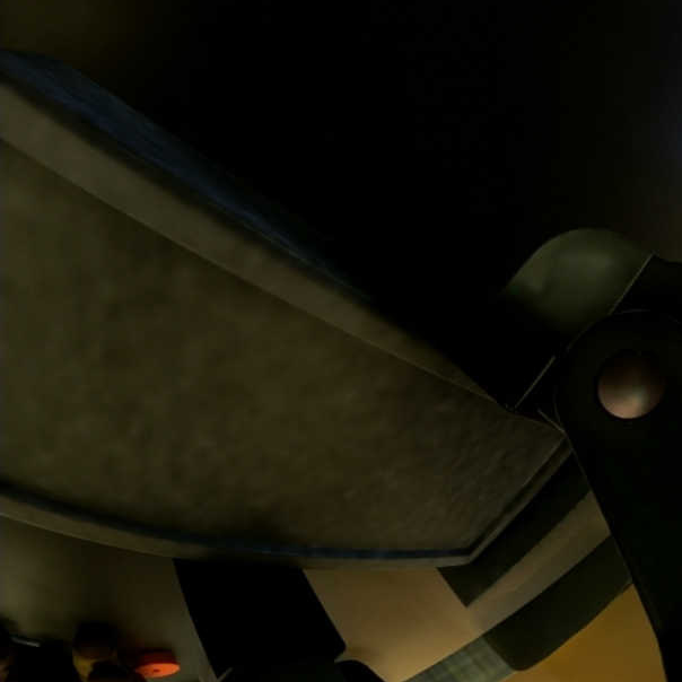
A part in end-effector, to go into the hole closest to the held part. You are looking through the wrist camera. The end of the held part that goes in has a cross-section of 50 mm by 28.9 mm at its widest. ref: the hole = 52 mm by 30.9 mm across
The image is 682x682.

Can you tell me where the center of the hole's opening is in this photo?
[503, 465]

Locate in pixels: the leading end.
[499, 464]

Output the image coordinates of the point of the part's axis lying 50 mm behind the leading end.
[361, 428]

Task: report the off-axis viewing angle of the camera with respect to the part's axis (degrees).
31°

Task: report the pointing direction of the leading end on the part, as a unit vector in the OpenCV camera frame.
[0.61, 0.41, 0.67]

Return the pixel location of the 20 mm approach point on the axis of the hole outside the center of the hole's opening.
[466, 458]

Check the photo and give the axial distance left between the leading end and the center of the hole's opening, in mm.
3 mm

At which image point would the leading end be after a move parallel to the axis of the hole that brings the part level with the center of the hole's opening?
[504, 465]

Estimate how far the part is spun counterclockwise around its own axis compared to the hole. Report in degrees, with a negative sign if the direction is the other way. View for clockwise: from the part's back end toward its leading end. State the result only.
+1

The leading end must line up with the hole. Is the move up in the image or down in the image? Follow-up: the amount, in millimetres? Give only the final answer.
0 mm

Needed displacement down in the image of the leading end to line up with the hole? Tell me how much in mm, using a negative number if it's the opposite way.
0

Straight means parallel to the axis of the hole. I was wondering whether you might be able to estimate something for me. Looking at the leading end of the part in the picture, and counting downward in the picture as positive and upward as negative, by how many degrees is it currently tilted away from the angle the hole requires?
+2°

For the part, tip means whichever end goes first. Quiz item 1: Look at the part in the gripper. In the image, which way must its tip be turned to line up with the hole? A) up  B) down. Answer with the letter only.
A

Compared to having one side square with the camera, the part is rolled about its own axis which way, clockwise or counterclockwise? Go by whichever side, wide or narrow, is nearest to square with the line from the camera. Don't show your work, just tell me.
Clockwise

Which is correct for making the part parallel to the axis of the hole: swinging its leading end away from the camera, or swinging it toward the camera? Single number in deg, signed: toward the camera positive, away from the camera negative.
-4
